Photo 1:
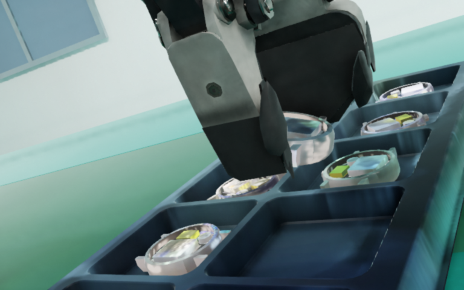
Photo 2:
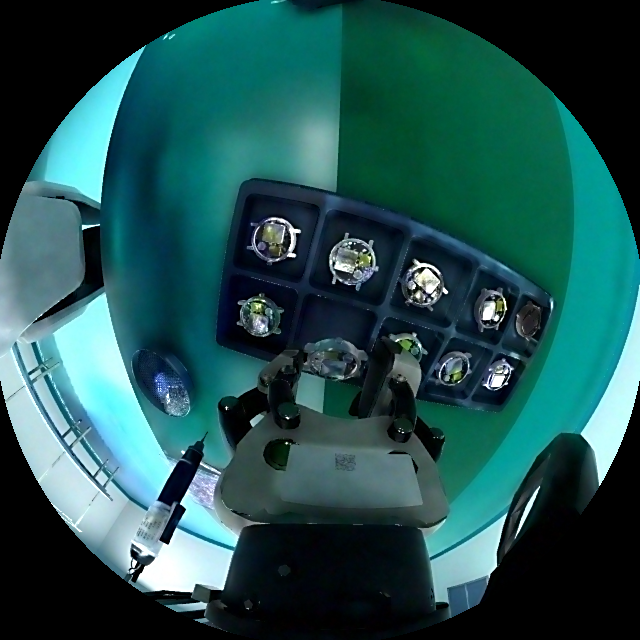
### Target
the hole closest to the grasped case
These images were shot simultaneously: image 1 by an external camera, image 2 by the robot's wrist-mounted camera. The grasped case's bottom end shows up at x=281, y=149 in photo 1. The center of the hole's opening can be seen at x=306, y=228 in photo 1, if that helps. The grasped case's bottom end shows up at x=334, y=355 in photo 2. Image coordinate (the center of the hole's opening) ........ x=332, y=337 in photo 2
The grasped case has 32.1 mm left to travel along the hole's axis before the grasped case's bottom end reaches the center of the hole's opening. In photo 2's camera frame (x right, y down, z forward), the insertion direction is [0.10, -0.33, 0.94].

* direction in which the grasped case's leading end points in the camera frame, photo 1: [-0.01, 0.94, 0.34]
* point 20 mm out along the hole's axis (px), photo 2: x=331, y=347
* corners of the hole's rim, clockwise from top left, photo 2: x=305, y=291, x=379, y=313, x=355, y=376, x=289, y=358
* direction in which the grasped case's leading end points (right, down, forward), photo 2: [0.09, -0.64, 0.76]
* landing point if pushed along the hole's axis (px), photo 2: x=335, y=337
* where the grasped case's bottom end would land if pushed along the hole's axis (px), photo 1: x=307, y=225
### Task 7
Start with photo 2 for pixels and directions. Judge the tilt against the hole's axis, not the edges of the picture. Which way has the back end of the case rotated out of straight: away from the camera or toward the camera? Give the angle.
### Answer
Away from the camera, 21°
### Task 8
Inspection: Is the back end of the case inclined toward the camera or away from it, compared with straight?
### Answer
The back end is inclined 21° away from the camera.
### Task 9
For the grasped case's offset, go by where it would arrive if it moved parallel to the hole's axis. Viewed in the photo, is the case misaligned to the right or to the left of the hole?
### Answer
Right
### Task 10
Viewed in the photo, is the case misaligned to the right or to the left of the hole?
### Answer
Right
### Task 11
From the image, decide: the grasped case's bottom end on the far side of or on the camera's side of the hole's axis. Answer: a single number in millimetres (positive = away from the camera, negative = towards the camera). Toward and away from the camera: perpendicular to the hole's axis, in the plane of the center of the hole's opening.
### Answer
-0.4
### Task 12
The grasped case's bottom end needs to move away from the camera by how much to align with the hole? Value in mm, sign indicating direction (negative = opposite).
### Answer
+0.4
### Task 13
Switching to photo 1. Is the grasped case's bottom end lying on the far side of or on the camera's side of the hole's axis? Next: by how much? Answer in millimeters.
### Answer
2.8 mm to the far side
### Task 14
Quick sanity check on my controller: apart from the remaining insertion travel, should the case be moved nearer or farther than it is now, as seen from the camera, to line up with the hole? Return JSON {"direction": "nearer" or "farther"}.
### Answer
{"direction": "nearer"}
